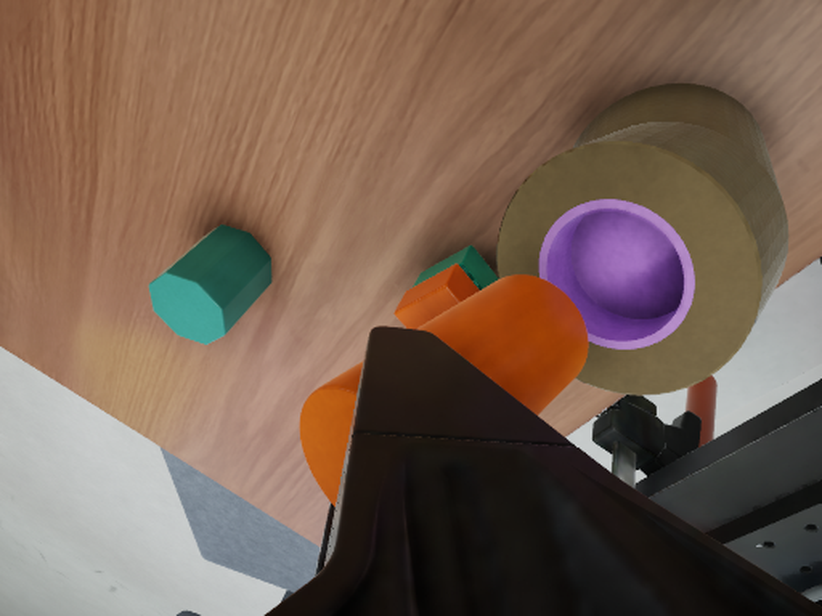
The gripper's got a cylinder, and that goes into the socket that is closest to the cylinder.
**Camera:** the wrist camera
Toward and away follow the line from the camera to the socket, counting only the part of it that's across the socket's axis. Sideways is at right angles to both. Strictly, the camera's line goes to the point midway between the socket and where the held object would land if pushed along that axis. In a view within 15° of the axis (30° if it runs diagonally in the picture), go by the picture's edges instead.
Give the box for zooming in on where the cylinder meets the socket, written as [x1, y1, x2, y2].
[450, 130, 790, 470]
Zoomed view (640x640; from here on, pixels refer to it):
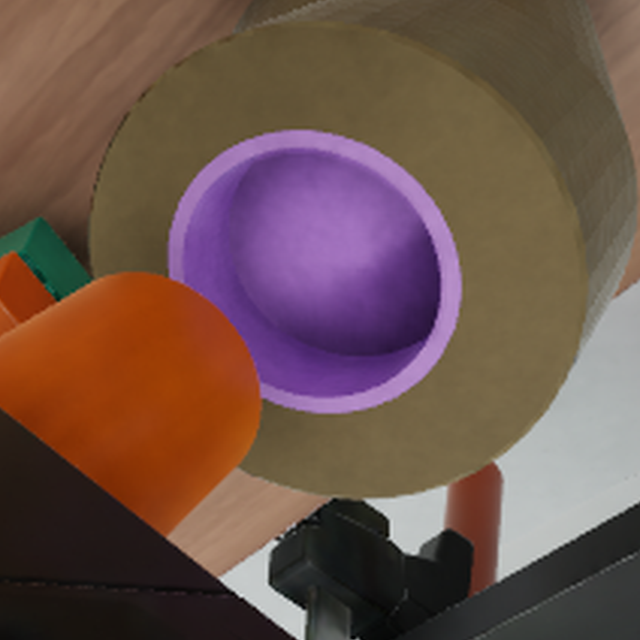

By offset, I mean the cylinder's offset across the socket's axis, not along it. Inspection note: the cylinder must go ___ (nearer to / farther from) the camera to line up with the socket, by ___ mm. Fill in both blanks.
Nearer to, 14.6 mm

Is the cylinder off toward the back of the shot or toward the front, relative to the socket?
Toward the back

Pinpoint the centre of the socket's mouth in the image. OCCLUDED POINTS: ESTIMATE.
(302, 277)

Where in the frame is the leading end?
(152, 380)

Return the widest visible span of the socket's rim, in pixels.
268 px

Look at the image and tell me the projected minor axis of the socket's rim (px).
239 px

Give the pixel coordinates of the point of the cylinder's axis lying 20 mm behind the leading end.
(68, 446)

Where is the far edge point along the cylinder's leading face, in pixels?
(85, 436)

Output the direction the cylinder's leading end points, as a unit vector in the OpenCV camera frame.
[0.62, -0.34, 0.71]

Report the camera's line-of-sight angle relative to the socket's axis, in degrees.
28.3°

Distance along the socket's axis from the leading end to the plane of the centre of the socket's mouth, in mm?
18.9 mm

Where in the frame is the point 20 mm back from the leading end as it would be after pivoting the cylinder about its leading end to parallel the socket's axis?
(68, 448)

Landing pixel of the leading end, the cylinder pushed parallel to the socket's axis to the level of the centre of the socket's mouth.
(217, 328)
